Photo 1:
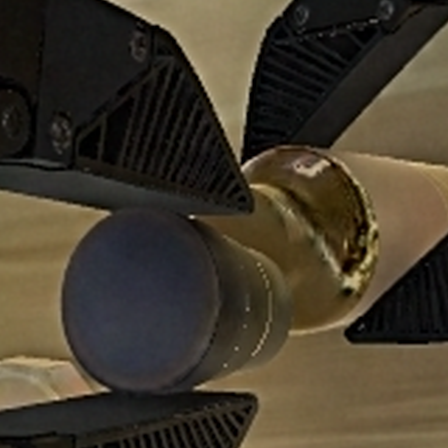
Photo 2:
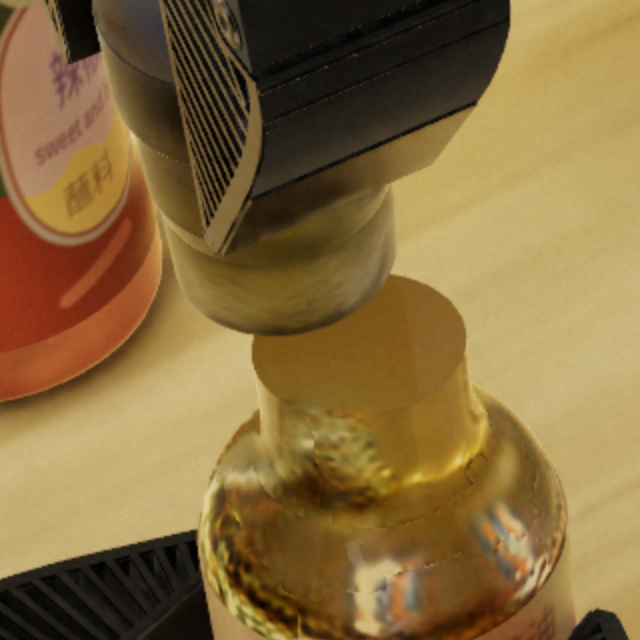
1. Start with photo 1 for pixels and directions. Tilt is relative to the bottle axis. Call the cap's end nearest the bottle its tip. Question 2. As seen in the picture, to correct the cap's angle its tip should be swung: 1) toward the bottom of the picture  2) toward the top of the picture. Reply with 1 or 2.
2

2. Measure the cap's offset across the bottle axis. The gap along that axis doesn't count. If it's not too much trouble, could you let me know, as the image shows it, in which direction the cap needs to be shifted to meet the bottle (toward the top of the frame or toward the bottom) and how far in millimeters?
Toward the top of the frame, 14.0 mm

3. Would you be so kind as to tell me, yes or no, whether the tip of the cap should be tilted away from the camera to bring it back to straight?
No
